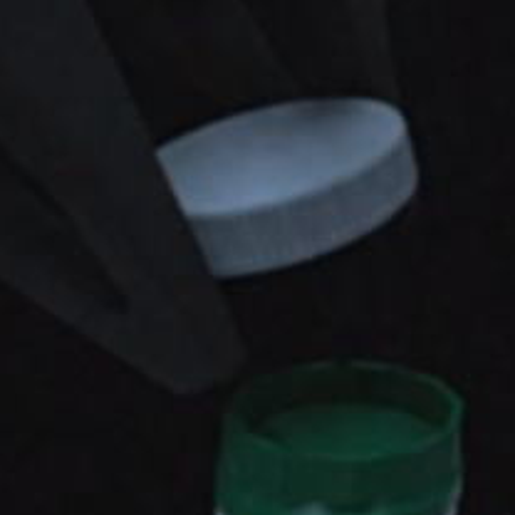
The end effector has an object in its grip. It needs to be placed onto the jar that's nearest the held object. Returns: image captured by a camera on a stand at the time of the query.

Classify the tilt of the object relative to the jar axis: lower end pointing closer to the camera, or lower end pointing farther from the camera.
Farther

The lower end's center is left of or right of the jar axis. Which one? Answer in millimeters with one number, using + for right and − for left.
-12

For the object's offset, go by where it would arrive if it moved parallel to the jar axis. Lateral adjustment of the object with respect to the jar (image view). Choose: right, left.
Right

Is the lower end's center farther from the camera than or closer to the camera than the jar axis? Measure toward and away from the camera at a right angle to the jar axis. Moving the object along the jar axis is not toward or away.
Farther

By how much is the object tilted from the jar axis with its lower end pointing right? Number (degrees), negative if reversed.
17

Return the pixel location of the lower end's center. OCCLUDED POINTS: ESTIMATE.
[283, 202]

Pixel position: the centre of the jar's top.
[347, 405]

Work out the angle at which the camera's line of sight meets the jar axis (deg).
66 deg

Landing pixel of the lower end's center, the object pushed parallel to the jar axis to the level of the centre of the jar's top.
[267, 391]

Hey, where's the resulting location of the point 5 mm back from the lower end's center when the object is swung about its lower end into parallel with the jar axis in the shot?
[285, 170]
